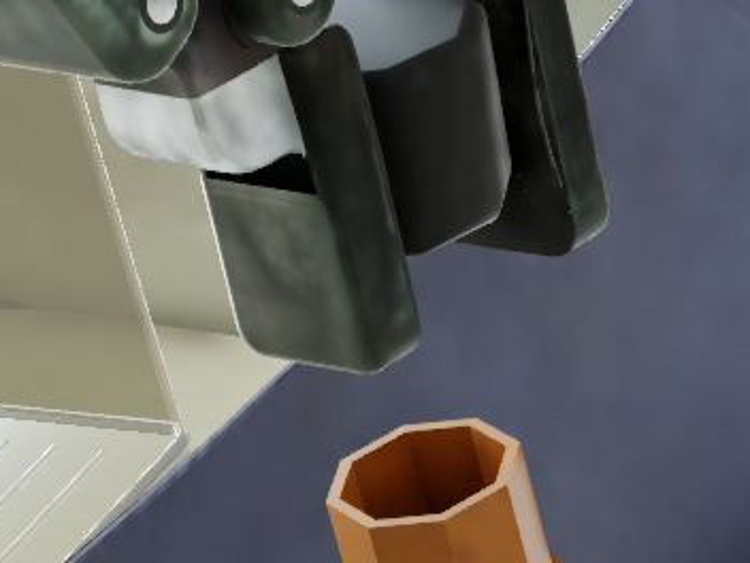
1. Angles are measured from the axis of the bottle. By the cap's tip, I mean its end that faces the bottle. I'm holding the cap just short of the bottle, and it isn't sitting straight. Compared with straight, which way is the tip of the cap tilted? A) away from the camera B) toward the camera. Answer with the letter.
B
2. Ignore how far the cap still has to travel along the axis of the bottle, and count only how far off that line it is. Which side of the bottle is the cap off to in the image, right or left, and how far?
Right, 4.2 mm
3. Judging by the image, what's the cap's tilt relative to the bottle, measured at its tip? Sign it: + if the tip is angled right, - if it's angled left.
-4°
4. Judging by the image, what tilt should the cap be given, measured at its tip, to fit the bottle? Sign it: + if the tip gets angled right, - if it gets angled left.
4°
